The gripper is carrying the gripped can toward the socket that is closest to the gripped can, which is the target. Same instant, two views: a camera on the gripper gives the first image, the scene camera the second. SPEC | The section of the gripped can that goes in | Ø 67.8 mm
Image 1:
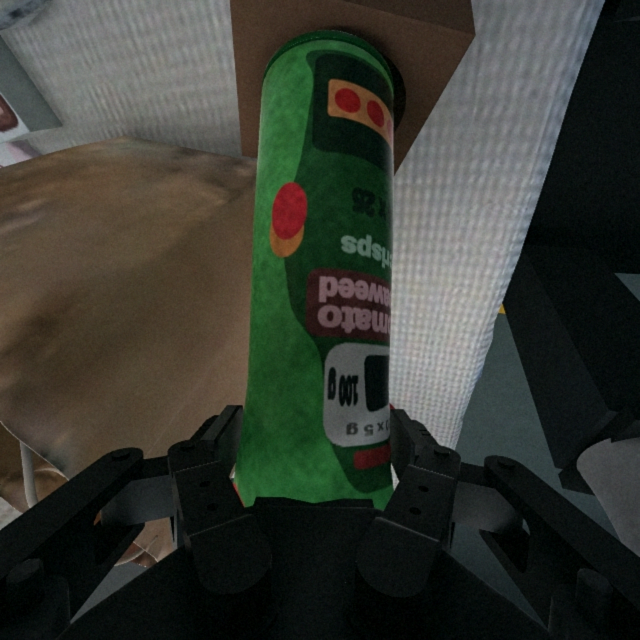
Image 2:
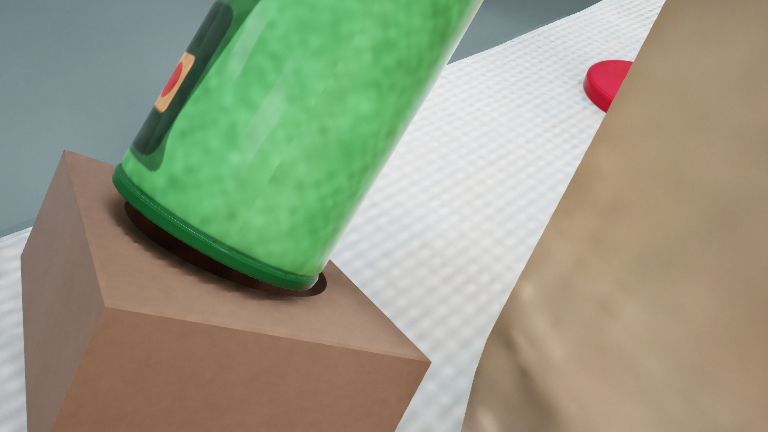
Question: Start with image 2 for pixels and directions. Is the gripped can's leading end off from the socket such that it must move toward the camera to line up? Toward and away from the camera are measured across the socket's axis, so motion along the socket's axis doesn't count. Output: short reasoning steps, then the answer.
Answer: Image 2: leading end at (217,230), socket at (231,241)
Image 1: leading end at (327,96), socket at (342,110)
Let g be the gap along the axis, d the offset away from image 2's camera, and s the offset to the right in image 2
s ≈ -5.3 mm
In image 2 it looks 1.3 mm out along the axis: 0.96 g + 0.29 d = 1.3
In image 1 it looks -7.9 mm across the axis (right is positive): 0.79 d - 0.61 s = -7.9
Solving: g = 5.6 mm, d = -14.1 mm
Final answer: no
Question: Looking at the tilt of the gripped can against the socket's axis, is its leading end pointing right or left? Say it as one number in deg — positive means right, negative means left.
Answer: -6
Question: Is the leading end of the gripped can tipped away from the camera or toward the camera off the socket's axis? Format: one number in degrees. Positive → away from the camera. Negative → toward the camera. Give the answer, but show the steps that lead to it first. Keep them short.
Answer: If it were straight, the gripped can would be seen about 74° from end-on
It's seen about 78° from end-on
Its rear end leans 78 - 74 = 4° away from the camera, so its leading end points toward the camera
Final answer: -4
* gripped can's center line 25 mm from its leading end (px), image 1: (326,139)
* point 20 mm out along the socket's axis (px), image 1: (341,138)
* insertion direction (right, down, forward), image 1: [0.04, -0.96, 0.27]
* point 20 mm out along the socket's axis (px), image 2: (257,187)
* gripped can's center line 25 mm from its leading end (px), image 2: (260,160)
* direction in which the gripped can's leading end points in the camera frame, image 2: [-0.53, 0.85, 0.03]
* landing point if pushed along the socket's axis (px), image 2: (210,247)
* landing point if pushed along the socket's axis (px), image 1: (328,88)
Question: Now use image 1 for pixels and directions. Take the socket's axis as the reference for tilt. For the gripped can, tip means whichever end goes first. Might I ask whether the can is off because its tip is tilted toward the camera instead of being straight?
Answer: Yes
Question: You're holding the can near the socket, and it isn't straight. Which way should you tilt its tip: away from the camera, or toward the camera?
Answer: away
